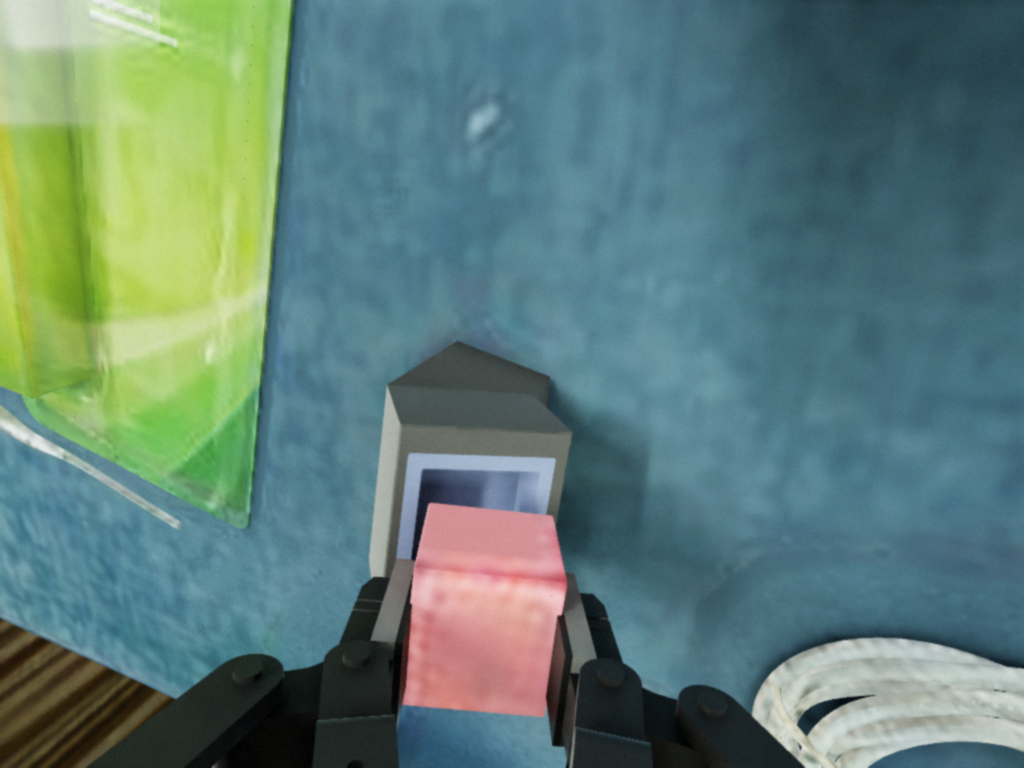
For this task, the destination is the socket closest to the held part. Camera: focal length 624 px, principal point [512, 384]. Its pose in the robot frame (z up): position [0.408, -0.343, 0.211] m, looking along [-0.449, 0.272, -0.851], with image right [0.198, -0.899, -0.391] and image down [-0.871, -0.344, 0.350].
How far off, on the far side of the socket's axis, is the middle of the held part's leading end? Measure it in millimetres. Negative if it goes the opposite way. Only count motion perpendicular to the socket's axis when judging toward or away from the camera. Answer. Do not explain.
4.4
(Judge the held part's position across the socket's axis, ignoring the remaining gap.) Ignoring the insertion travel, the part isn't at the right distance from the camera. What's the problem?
It's too far from the camera.
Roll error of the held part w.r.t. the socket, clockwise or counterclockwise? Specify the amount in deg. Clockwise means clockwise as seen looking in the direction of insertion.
counterclockwise, 1°
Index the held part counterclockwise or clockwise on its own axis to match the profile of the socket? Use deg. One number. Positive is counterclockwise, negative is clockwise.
-1
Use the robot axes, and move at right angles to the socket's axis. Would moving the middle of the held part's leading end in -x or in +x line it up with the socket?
+x
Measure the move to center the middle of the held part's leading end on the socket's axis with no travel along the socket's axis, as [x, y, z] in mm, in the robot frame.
[4.8, 0.9, -0.7]
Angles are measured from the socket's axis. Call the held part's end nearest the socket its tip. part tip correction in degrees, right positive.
-13
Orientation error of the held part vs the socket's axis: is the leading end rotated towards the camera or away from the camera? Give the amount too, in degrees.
away, 7°
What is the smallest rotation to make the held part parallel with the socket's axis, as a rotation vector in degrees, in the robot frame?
[14, 2, -3]
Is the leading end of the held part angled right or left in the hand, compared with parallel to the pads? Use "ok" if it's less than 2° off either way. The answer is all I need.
ok
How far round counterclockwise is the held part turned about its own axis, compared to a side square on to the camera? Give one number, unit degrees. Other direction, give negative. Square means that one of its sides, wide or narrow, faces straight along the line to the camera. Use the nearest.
-6
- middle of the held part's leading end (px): [483, 567]
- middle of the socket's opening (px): [474, 528]
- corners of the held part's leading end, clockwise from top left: [428, 501], [553, 515], [535, 628], [416, 617]
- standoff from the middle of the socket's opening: 13.4 mm
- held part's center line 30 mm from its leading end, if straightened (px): [513, 635]
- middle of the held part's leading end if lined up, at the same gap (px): [484, 551]
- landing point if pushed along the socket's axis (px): [473, 543]
